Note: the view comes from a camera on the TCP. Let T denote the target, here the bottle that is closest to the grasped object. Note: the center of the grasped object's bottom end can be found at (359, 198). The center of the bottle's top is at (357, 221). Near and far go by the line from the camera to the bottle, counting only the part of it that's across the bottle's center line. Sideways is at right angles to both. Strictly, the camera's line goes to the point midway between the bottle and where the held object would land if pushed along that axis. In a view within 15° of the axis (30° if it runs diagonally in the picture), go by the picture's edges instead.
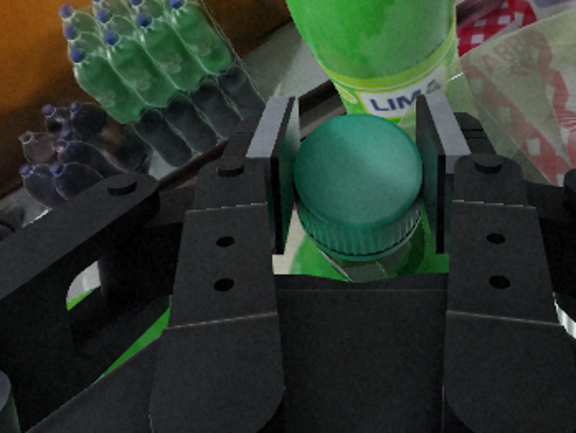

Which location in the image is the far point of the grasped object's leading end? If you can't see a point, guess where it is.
(330, 149)

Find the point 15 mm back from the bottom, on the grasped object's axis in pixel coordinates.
(358, 169)

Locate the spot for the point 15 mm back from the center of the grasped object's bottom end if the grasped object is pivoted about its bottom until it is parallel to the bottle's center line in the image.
(343, 171)

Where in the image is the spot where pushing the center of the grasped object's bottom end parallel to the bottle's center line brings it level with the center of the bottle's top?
(376, 227)

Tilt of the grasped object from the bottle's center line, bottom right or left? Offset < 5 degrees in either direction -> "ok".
Left

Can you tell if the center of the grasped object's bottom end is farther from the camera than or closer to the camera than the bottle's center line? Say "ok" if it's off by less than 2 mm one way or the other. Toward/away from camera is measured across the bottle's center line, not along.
Closer

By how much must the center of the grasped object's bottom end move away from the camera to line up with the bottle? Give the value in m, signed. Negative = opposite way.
0.0044
